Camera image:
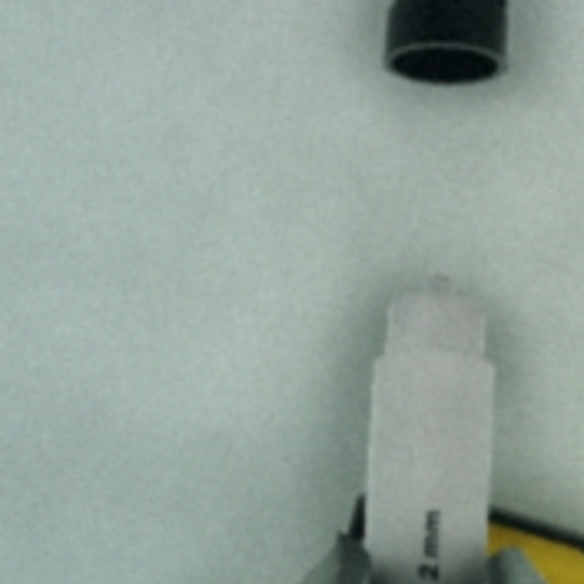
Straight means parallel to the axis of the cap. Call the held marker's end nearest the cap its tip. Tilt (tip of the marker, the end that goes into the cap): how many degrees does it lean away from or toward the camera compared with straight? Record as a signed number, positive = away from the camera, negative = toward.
13°

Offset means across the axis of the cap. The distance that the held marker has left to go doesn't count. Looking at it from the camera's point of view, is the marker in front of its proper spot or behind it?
behind
